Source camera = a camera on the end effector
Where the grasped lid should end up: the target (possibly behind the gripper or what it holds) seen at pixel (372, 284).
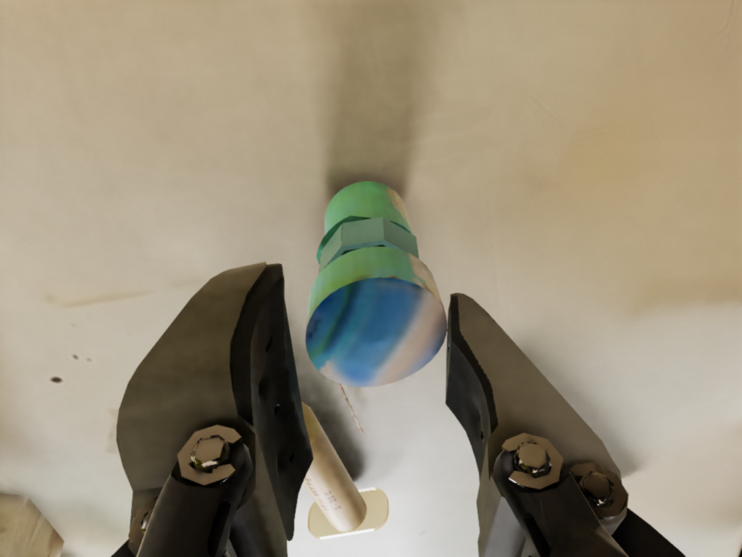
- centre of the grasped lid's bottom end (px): (372, 303)
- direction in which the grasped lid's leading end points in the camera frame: [-0.02, -0.56, 0.83]
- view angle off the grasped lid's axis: 36 degrees
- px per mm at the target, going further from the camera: 2.9
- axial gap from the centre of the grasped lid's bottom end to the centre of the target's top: 12.4 mm
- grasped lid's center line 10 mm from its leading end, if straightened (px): (372, 332)
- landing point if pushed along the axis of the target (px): (371, 270)
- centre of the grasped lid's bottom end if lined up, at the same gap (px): (373, 316)
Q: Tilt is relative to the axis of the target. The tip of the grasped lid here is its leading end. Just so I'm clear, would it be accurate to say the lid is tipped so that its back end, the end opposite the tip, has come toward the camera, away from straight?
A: Yes
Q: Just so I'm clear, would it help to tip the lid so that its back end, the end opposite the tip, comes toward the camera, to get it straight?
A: No
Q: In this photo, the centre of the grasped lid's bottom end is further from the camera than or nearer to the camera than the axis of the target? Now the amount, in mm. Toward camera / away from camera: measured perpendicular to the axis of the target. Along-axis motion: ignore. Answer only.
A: nearer, 4.5 mm
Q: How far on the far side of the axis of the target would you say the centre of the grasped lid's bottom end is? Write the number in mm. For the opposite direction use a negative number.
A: -4.5
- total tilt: 6 degrees
